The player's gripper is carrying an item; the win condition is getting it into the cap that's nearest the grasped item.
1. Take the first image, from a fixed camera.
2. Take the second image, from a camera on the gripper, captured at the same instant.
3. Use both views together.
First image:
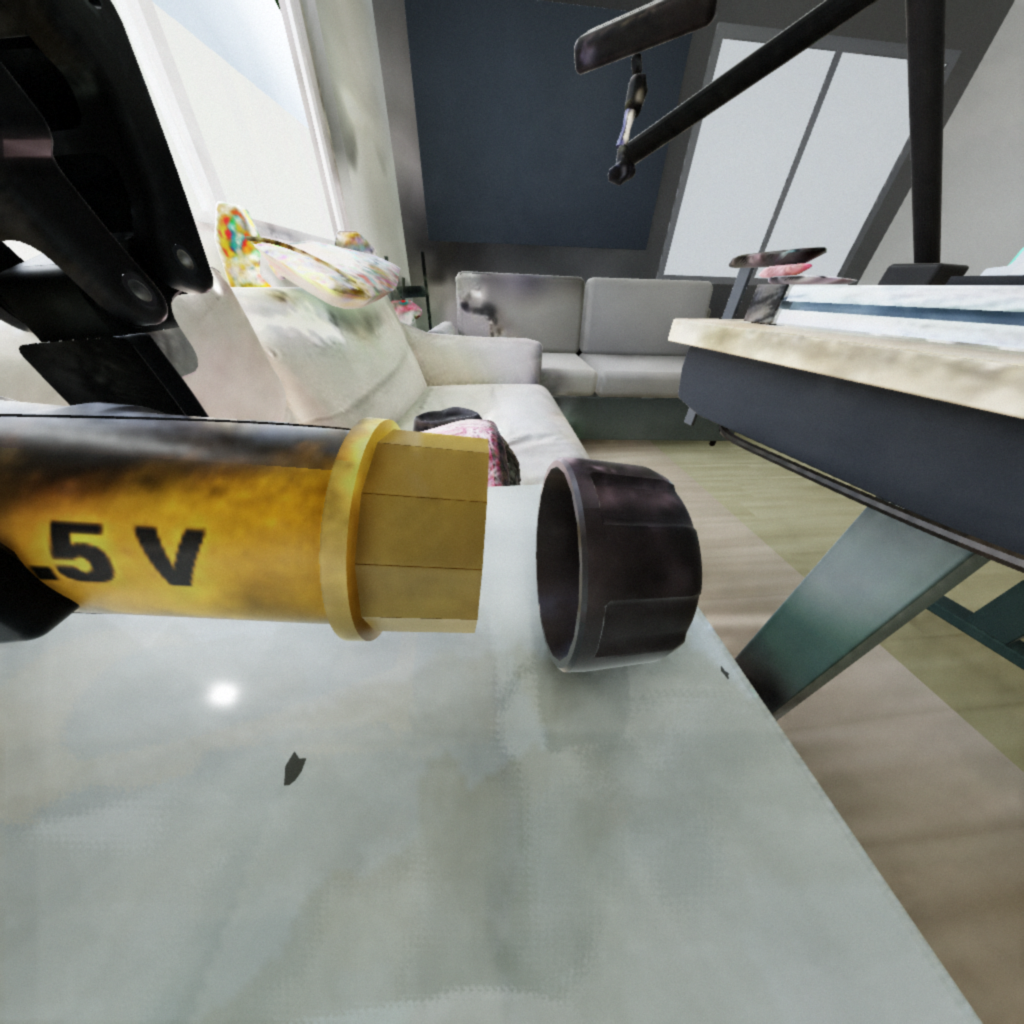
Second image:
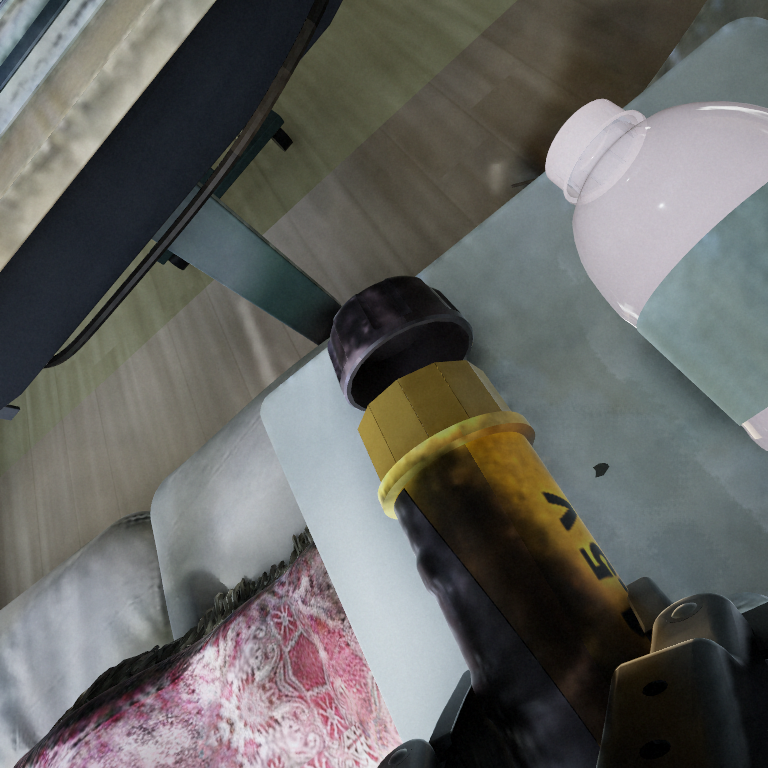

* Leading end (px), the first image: (480,533)
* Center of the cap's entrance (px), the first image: (551,559)
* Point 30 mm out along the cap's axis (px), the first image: (433,559)
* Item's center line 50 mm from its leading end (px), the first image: (260,520)
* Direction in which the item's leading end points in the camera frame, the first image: [0.99, 0.07, 0.13]
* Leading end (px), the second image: (422,409)
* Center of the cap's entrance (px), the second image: (411,369)
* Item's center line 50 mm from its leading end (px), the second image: (504,552)
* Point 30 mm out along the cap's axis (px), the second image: (452,437)
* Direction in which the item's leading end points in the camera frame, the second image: [-0.39, -0.73, 0.56]
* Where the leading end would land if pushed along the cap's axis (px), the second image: (398,368)
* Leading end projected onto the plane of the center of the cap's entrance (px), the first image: (553,534)
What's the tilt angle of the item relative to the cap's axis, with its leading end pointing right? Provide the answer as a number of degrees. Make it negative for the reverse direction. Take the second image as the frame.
0.6
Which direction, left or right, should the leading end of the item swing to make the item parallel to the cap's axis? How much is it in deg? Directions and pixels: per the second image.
Left, 0.6 deg
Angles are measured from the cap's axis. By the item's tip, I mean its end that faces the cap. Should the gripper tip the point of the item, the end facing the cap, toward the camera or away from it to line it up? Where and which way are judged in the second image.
Toward the camera
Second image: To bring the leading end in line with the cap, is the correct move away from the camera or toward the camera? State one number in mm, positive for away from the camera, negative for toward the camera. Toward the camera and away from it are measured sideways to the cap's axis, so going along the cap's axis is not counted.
5.6
